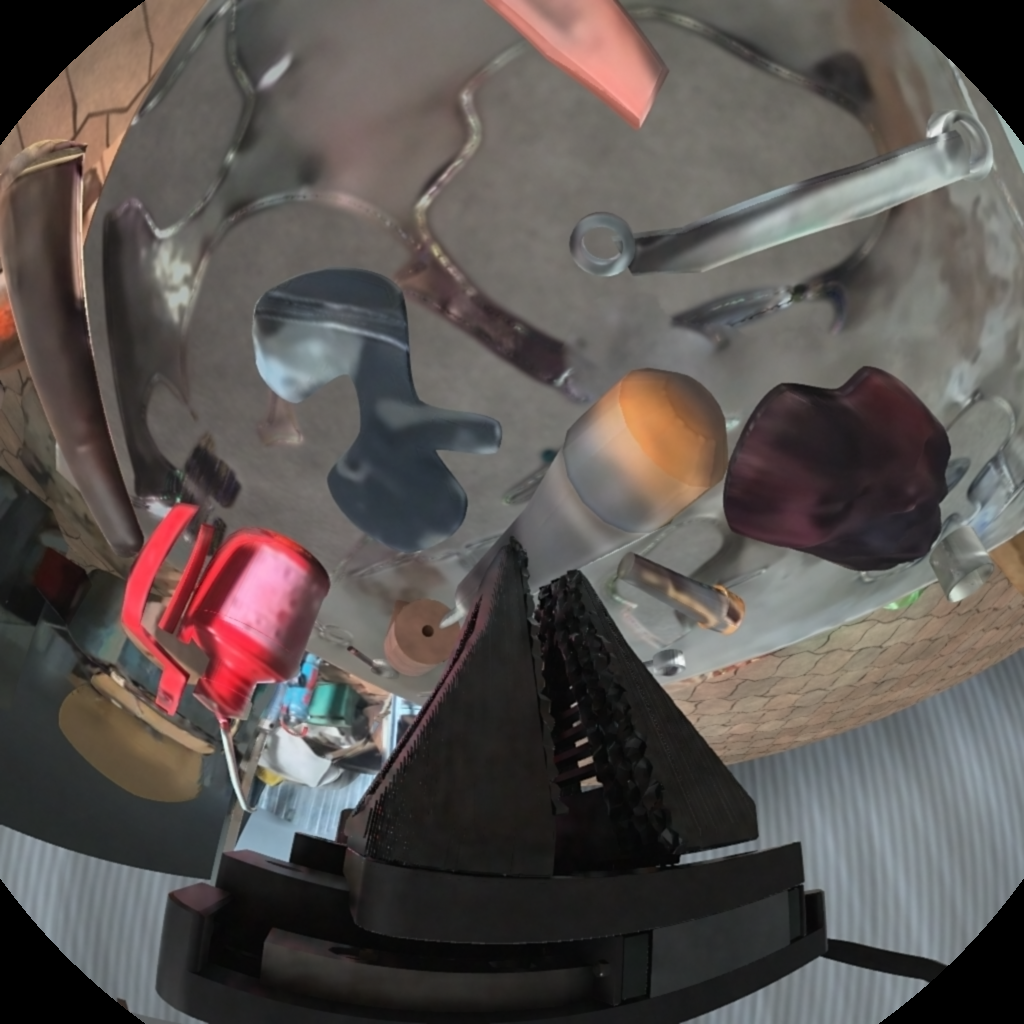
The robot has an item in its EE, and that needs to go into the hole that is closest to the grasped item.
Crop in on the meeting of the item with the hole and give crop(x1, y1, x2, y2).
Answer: crop(370, 580, 470, 680)
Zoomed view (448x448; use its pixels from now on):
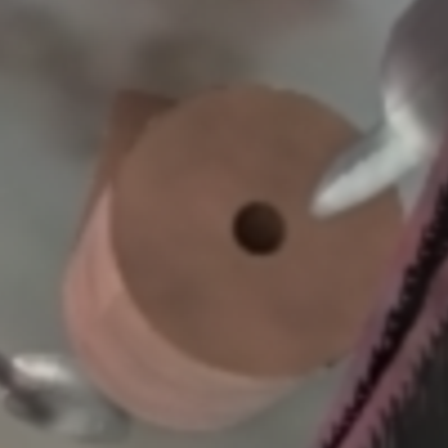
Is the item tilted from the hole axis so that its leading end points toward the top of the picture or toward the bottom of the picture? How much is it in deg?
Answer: up, 4 deg
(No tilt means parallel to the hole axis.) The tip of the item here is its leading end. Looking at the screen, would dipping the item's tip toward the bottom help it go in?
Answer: Yes
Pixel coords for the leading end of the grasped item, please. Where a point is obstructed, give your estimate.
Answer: (319, 206)
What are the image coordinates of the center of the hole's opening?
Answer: (259, 229)
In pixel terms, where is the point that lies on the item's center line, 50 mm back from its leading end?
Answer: (420, 128)
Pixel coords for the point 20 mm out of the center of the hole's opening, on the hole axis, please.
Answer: (290, 195)
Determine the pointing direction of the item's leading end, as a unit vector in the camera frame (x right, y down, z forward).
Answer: [-0.35, 0.40, 0.85]
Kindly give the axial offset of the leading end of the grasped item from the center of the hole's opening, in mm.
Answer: 19 mm
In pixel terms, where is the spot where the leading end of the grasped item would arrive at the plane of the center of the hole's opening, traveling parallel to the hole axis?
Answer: (287, 238)
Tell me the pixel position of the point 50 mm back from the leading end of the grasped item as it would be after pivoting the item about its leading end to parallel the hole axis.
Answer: (429, 96)
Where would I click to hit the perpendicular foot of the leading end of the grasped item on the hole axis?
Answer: (289, 196)
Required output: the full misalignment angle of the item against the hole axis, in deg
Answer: 4 deg
